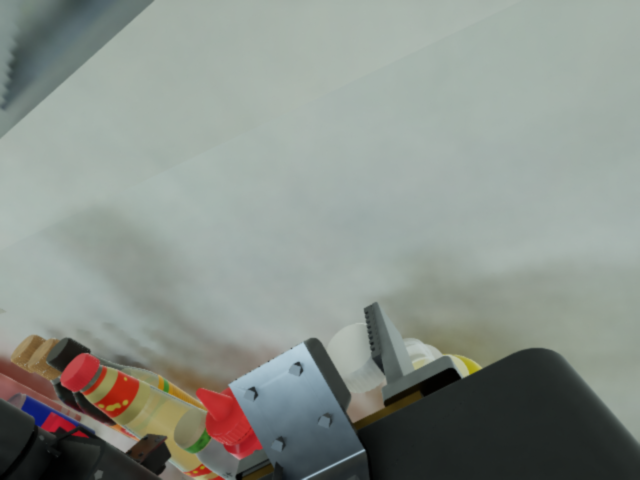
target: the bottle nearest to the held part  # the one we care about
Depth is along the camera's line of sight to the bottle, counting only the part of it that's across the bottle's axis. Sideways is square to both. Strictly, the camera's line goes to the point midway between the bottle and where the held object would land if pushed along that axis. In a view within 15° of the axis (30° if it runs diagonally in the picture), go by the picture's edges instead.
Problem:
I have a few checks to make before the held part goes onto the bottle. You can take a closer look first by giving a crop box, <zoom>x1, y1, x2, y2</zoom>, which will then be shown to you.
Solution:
<zoom>290, 310, 440, 460</zoom>
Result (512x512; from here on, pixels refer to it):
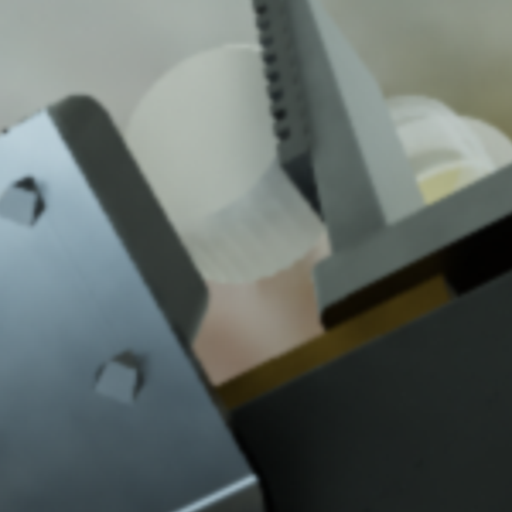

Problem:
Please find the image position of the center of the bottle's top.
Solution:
x=393, y=167

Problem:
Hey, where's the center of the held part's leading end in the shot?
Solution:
x=256, y=186

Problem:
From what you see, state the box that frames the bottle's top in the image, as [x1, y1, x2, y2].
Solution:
[318, 95, 471, 244]

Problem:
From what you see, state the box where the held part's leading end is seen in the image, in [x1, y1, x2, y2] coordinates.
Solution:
[166, 94, 352, 286]

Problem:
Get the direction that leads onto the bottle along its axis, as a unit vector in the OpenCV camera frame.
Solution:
[0.53, 0.66, 0.53]

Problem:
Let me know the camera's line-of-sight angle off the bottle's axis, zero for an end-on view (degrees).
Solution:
39°

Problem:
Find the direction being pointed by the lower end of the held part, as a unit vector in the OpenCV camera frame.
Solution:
[0.54, 0.66, 0.52]

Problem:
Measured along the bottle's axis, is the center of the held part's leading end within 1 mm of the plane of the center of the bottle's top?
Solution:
no

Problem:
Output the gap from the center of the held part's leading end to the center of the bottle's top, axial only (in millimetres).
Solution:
20.3 mm

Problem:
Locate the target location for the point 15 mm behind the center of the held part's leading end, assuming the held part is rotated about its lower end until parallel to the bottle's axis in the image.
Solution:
x=204, y=131

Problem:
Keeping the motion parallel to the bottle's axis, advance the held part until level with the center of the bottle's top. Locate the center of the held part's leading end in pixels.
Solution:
x=321, y=254

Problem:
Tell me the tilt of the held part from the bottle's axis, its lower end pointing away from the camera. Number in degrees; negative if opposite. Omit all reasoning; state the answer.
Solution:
-1

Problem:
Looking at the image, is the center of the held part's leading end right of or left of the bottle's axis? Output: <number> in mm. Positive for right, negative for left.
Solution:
-16.9

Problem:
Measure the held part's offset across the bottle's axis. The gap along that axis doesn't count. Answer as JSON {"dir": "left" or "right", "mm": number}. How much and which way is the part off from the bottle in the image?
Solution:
{"dir": "left", "mm": 16.9}

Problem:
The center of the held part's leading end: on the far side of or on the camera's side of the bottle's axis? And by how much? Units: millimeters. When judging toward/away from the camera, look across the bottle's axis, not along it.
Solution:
camera's side, 2.6 mm

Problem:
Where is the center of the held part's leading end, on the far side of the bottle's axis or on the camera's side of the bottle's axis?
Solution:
camera's side
